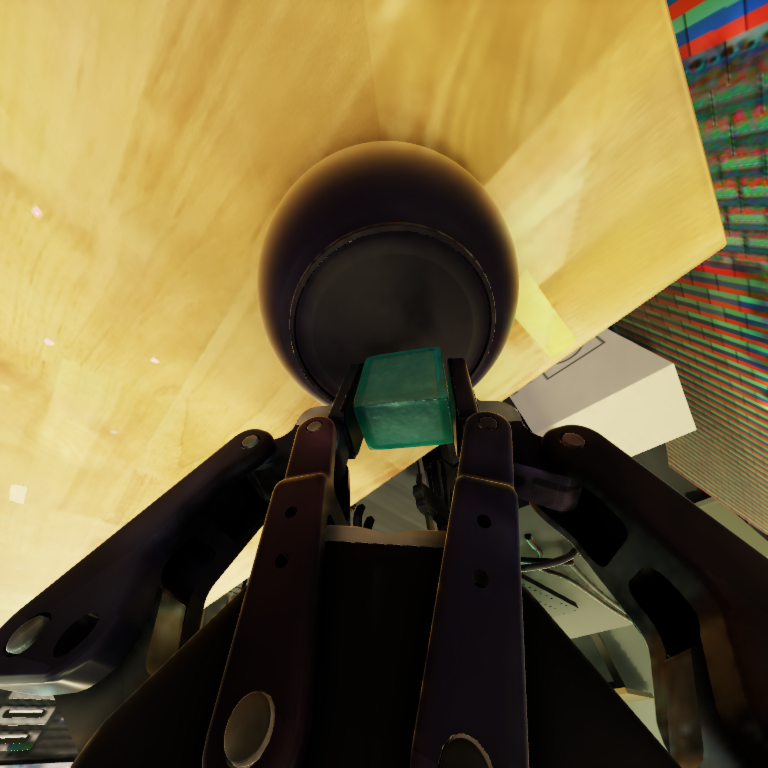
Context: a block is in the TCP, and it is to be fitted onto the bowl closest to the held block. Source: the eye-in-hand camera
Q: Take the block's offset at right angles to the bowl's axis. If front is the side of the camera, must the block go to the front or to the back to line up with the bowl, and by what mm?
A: To the front, 7 mm.
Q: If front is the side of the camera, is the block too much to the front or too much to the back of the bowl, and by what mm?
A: Too much to the back, 7 mm.
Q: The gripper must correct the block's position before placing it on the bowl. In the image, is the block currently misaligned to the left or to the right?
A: To the right
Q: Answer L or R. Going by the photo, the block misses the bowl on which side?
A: R
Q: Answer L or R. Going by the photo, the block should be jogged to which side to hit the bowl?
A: L
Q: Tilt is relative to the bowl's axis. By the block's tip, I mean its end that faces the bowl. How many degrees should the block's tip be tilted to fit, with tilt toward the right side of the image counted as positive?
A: -8.6°
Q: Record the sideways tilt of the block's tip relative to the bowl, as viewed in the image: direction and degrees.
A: Right, 8.6°
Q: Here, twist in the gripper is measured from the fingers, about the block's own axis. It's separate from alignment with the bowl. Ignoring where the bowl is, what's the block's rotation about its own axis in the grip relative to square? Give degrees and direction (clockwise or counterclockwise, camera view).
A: 6.0° counterclockwise
